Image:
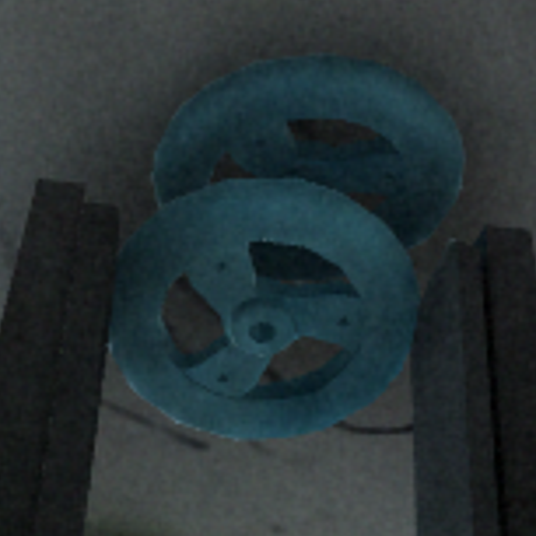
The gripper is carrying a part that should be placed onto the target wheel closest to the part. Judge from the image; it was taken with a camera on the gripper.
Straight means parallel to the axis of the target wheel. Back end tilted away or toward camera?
toward

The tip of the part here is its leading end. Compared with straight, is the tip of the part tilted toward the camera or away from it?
The tip is tilted 16° away from the camera.

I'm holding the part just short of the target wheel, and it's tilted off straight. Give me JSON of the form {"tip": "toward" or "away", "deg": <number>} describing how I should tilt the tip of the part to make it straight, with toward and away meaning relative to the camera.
{"tip": "toward", "deg": 16}

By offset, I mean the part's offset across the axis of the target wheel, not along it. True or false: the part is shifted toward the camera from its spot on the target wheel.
False

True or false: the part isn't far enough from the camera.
False

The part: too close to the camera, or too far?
Too far

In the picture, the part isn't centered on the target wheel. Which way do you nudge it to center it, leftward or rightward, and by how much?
Rightward, 5.5 mm

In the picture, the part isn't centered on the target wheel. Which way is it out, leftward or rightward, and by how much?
Leftward, 5.5 mm
